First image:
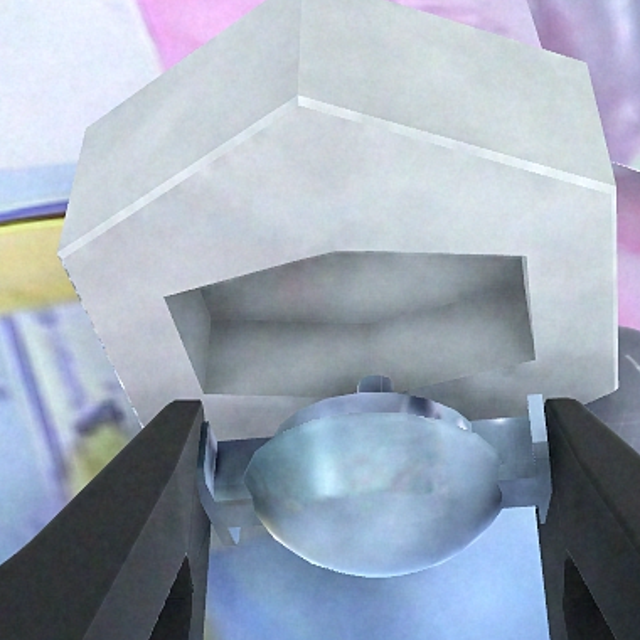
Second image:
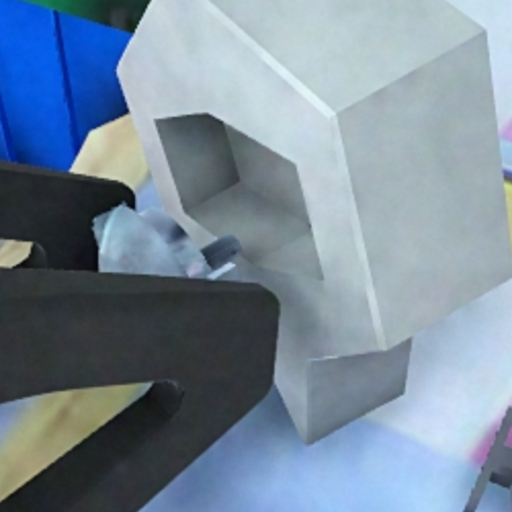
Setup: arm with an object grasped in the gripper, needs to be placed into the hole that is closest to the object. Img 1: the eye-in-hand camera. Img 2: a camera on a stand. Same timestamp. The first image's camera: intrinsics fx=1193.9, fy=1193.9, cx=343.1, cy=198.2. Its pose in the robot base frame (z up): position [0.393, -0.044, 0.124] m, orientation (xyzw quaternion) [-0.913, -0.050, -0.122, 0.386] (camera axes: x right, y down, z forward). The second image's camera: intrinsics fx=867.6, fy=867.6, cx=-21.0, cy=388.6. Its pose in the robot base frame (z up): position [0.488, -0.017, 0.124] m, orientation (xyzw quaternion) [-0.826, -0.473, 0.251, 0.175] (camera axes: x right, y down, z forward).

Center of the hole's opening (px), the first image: (354,329)
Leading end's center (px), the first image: (375,385)
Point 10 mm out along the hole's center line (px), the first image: (355,414)
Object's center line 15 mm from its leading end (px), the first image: (377,523)
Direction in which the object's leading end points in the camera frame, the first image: [0.01, -0.73, 0.68]
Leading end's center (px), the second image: (234,244)
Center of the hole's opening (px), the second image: (230,192)
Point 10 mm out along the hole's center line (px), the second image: (165,229)
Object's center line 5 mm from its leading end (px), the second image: (203,263)
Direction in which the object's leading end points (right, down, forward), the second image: [0.85, -0.52, 0.01]
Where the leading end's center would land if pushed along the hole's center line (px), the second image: (247,237)
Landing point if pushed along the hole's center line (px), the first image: (375,369)

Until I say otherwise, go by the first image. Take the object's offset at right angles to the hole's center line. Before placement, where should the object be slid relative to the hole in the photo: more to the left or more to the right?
It should be slid more to the left.

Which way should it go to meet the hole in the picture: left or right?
Left

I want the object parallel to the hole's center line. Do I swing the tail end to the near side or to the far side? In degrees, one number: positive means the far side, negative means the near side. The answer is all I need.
-3

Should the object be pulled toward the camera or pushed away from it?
pulled
